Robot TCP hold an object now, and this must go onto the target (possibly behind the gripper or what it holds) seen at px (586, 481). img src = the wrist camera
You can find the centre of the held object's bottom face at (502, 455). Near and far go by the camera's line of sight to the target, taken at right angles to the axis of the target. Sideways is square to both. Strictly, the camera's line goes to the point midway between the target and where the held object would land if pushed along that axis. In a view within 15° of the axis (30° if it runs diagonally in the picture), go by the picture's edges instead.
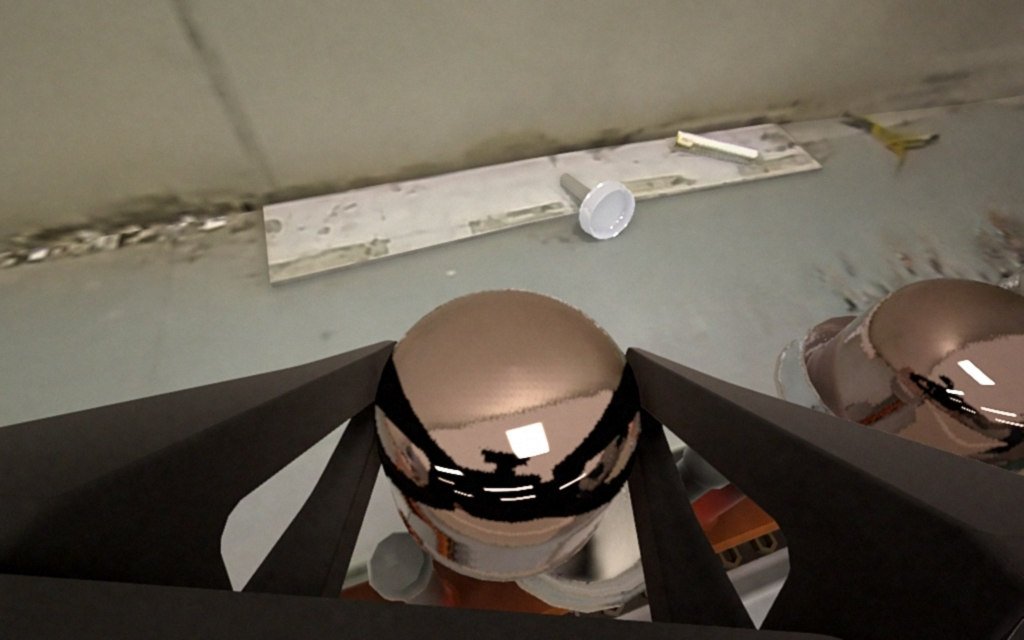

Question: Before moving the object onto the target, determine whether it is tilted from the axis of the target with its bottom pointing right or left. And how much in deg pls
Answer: 0°
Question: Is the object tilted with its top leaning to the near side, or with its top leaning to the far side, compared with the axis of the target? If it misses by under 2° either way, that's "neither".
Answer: neither
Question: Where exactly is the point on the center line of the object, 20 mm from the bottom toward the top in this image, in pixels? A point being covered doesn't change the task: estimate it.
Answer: (506, 421)
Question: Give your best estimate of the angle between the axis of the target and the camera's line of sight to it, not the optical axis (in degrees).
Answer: 20
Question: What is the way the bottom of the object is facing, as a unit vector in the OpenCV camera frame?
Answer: [-0.06, 0.61, 0.79]
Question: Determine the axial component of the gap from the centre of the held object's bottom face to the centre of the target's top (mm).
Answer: 4
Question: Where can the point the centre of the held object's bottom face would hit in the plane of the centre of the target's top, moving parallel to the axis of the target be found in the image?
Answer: (502, 461)
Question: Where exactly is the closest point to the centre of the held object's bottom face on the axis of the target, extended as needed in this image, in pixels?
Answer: (589, 476)
